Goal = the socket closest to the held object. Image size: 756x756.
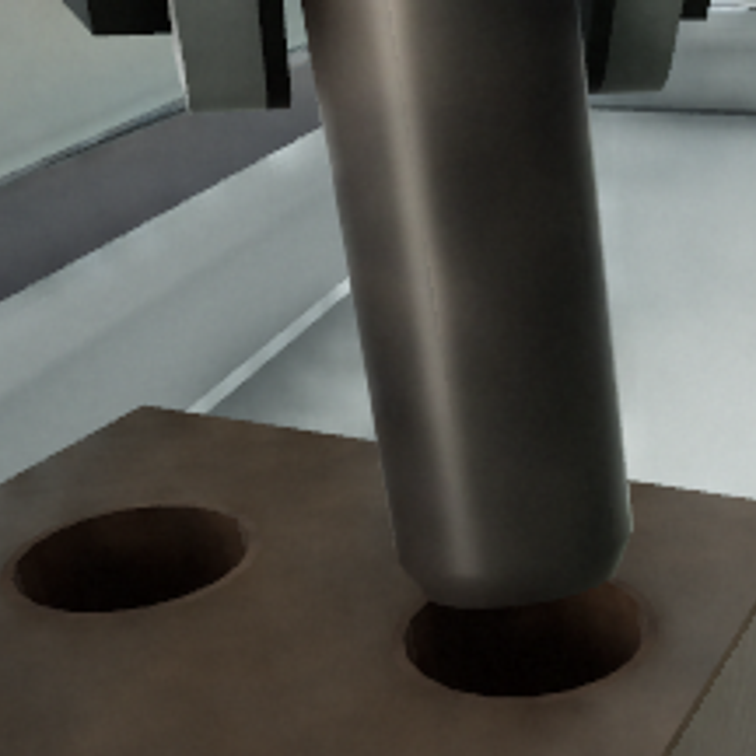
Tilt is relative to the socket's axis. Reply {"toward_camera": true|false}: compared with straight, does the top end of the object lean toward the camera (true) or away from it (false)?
{"toward_camera": false}
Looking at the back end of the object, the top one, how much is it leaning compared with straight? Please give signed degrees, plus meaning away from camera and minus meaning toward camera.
+15°
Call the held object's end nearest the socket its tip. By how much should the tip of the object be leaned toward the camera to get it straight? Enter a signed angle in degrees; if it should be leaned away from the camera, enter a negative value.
-15°
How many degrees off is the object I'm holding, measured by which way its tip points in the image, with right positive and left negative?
3°
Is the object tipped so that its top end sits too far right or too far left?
left
